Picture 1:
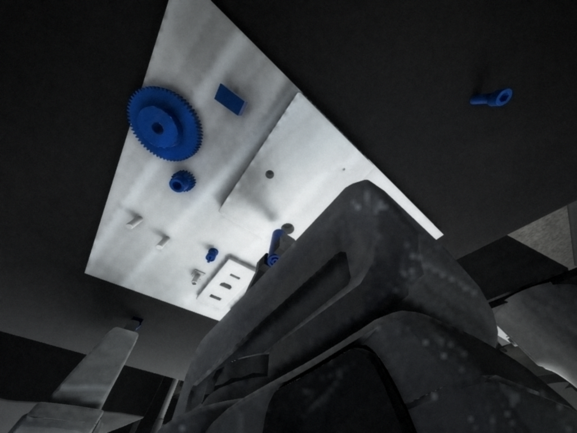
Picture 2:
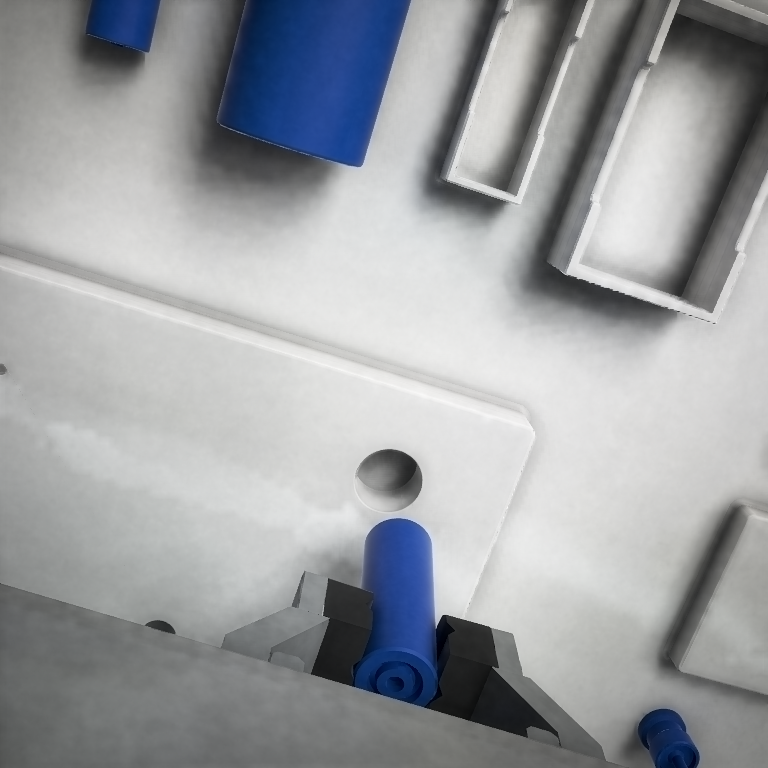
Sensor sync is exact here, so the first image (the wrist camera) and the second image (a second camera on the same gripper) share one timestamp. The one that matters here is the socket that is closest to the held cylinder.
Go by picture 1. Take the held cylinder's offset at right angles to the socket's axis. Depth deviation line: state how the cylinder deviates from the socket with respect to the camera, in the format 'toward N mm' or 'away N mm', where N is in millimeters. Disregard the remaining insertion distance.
toward 2 mm
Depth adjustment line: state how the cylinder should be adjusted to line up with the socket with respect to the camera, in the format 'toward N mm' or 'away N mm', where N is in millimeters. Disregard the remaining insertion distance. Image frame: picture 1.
away 2 mm
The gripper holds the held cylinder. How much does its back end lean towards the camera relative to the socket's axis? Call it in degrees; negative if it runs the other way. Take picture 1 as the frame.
6
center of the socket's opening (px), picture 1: [287, 228]
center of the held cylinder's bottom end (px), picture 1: [279, 234]
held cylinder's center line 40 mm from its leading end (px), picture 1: [276, 255]
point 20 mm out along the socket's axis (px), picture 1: [287, 238]
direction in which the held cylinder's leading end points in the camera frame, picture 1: [0.02, -0.42, 0.91]
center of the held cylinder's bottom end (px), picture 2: [398, 547]
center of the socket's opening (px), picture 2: [388, 481]
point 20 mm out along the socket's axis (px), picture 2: [393, 515]
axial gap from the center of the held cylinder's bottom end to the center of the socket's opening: 0.015 m
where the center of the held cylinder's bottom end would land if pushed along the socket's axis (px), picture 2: [394, 520]
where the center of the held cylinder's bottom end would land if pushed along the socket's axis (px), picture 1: [279, 227]
